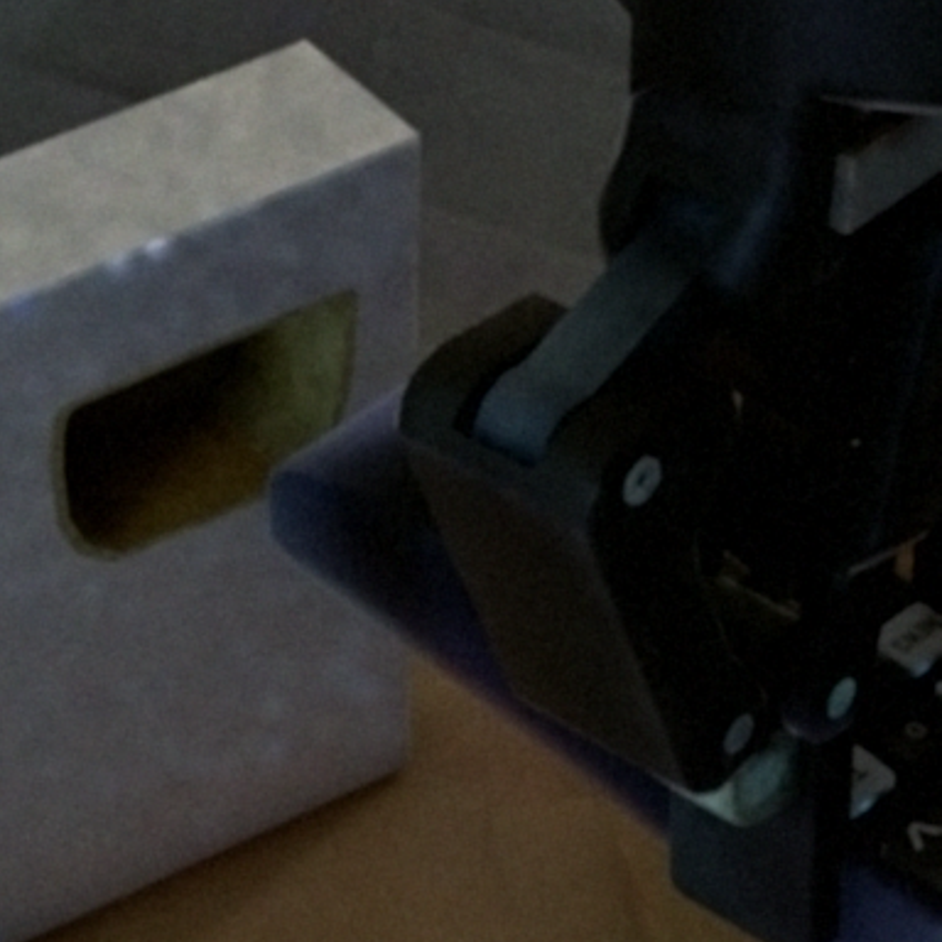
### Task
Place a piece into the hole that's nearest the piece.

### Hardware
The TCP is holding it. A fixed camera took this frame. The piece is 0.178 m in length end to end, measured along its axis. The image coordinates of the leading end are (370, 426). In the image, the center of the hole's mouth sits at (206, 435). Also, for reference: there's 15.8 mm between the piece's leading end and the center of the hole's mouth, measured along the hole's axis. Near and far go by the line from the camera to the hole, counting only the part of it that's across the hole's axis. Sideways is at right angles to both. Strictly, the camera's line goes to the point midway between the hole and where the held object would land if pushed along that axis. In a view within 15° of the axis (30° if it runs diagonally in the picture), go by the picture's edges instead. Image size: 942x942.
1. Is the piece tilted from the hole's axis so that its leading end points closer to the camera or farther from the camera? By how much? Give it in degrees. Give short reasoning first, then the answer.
Leading end at (370, 426)
50 mm back along its center line: (653, 639)
If it were straight, that would be at (597, 635)
The difference has a component of 52.9 px farther from the camera
At about 4.64 px/mm, that's 52.9 / 4.64 = 11.4 mm
Its tail end leans asin(11.4 / 50) = 13° that way, so its leading end points closer to the camera
Answer: Closer, 13°
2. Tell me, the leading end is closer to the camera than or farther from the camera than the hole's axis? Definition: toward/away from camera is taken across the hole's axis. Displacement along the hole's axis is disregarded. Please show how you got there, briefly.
Leading end at (370, 426), hole at (206, 435)
Gap along the axis ≈ 15.8 mm
Pushed straight in, it lands at (303, 365)
Its miss has a component of 23.3 px farther from the camera
Scale that way ≈ 4.9 px/mm
Offset = 23.3 / 4.9 = 4.8 mm
Answer: Farther
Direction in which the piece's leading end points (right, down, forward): [-0.68, -0.57, 0.47]
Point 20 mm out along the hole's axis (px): (289, 514)
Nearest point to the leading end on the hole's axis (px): (271, 497)
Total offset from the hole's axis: 16.4 mm
